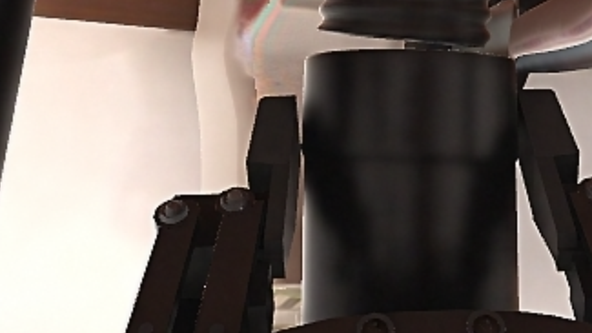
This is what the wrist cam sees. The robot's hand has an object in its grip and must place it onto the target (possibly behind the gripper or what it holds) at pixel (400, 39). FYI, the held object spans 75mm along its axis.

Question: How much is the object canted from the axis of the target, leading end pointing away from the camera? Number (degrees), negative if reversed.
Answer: +6
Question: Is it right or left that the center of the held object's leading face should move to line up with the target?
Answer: left
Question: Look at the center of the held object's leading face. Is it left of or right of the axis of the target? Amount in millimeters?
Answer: right, 2.0 mm
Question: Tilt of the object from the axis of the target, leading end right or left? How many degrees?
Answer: left, 4°
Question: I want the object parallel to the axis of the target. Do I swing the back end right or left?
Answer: left
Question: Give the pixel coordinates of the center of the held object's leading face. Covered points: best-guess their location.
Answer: (409, 59)
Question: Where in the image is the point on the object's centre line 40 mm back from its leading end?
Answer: (409, 273)
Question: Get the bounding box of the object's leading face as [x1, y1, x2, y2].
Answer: [305, 48, 514, 68]
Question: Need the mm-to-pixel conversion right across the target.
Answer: 4.9
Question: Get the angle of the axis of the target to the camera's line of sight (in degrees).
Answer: 89°
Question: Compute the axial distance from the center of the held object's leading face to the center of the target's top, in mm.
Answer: 3.8 mm
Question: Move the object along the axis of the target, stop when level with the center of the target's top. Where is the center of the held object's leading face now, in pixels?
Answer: (410, 40)
